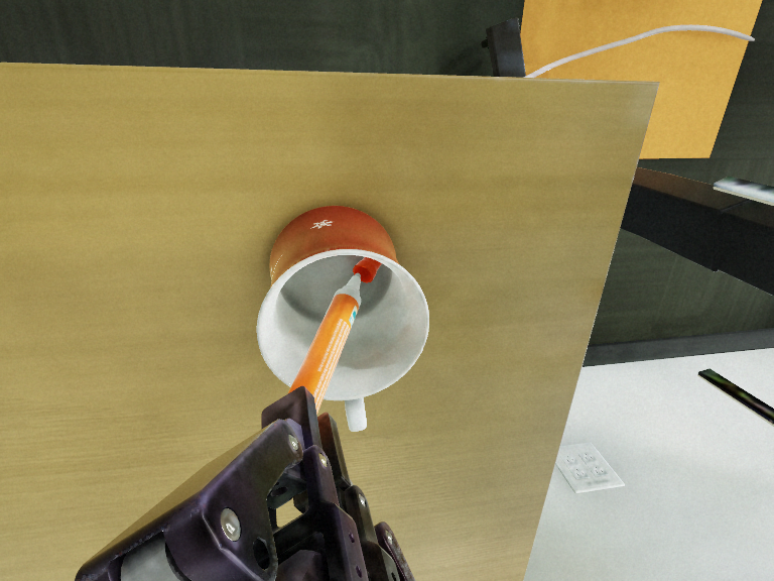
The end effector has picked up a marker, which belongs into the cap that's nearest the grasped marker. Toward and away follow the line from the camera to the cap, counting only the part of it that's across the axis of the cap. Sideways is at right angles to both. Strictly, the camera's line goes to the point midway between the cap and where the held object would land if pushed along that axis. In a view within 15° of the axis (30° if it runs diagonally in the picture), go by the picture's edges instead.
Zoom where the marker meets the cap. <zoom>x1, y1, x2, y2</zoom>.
<zoom>290, 220, 400, 330</zoom>
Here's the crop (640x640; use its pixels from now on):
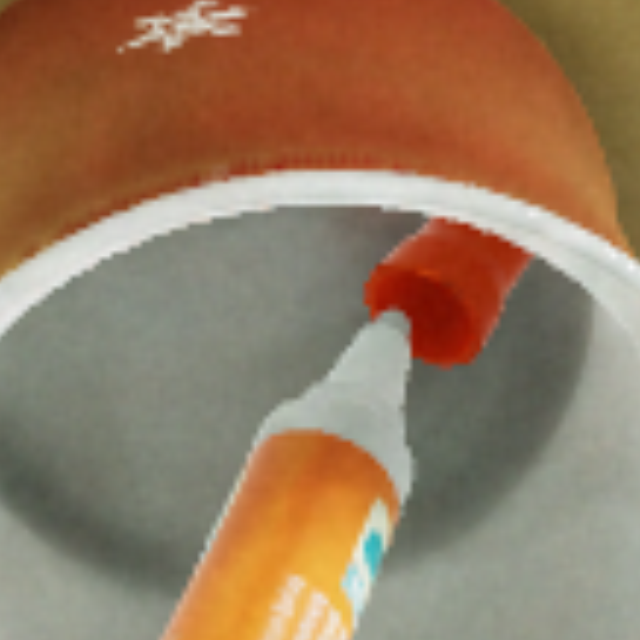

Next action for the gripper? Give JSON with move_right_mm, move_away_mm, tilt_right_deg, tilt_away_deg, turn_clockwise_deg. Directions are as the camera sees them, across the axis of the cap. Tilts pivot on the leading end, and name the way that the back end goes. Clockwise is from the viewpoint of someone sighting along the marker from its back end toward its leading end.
{"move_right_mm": 2.2, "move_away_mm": 2.7, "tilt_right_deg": -9, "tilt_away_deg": 12, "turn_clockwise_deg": 0}

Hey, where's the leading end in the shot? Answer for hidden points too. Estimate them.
(396,319)

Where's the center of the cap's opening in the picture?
(423,315)

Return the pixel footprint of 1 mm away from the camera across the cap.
5.6

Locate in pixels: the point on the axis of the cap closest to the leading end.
(402,343)

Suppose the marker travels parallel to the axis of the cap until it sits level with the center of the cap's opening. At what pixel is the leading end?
(417,292)
